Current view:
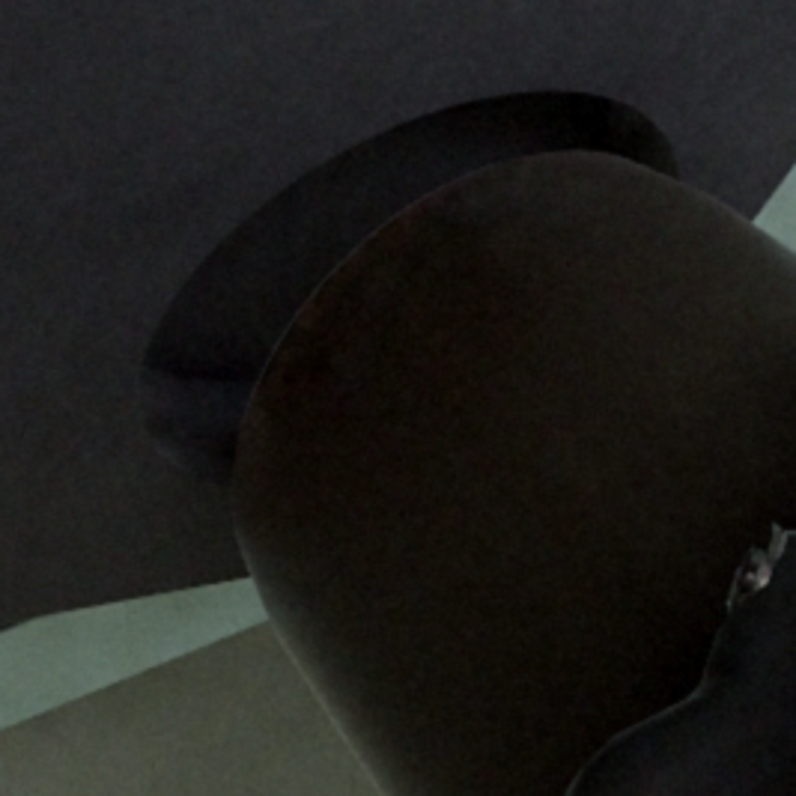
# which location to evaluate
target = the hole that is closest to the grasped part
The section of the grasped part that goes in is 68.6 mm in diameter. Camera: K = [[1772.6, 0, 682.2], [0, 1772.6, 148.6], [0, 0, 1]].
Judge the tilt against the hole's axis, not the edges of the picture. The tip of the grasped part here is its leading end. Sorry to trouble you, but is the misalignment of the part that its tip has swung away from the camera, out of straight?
Yes
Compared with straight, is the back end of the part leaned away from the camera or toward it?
Toward the camera
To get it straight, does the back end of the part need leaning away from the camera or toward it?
Away from the camera
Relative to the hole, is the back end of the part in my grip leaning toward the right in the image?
Yes
